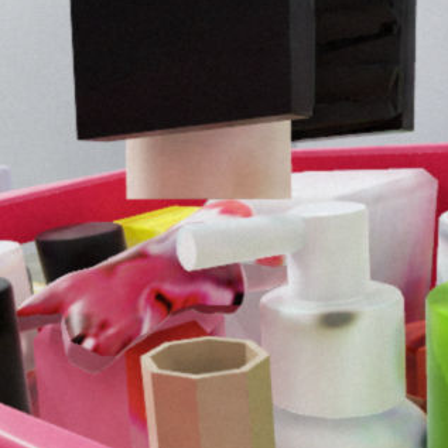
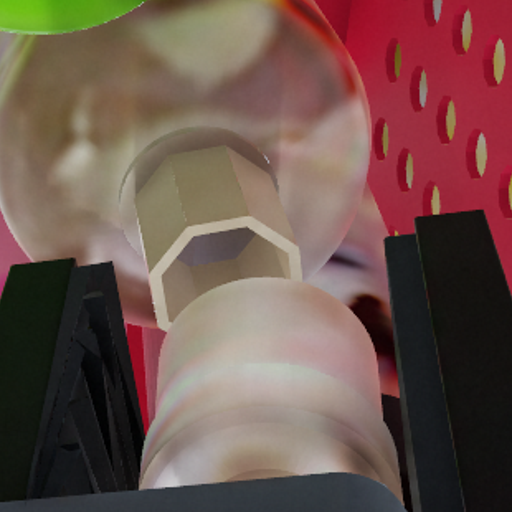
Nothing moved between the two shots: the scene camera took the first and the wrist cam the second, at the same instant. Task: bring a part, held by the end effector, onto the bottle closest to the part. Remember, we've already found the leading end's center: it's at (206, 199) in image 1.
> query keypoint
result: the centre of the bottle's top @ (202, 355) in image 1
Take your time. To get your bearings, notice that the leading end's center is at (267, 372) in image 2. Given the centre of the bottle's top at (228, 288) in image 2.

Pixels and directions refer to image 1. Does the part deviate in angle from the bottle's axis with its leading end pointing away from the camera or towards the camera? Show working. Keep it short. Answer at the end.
If it were straight, the part would be seen about 81° from end-on
It's seen about 90° from end-on
Its rear end leans 90 - 81 = 9° away from the camera, so its leading end points towards the camera
Answer: towards

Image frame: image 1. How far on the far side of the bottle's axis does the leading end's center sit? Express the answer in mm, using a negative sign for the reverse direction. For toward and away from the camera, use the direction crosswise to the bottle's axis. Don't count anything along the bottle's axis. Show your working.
Image 1: leading end at (206, 199), bottle at (202, 355)
Image 2: leading end at (267, 372), bottle at (228, 288)
Let g be the gap along the axis, d the offset away from image 1's camera, and s the offset to the right in image 1
s ≈ 2.6 mm
In image 1 it looks 23.2 mm out along the axis: 0.94 g + 0.33 d = 23.2
In image 2 it looks 1.5 mm across the axis (right is positive): -0.92 d - 0.38 s = 1.5
Solving: g = 25.6 mm, d = -2.7 mm
Answer: -2.7

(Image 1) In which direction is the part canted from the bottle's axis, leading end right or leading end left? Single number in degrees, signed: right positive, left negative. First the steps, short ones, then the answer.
Leading end at (206, 199)
10 mm back along its center line: (209, 130)
If it were straight, that would be at (201, 131)
The difference has a component of 8.0 px right
At about 7.11 px/mm, that's 8.0 / 7.11 = 1.1 mm
Its rear end leans asin(1.1 / 10) = 6° that way, so its leading end points left
Answer: -6
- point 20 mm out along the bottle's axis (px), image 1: (191, 234)
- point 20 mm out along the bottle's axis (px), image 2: (253, 374)
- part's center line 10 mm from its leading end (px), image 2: (265, 425)
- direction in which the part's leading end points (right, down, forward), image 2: [0.10, -0.49, 0.86]
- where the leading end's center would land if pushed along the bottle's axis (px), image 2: (232, 261)
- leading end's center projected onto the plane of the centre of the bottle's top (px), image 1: (219, 360)

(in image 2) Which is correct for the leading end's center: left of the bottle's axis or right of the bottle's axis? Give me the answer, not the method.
right

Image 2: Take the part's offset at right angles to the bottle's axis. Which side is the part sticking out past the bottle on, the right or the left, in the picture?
right
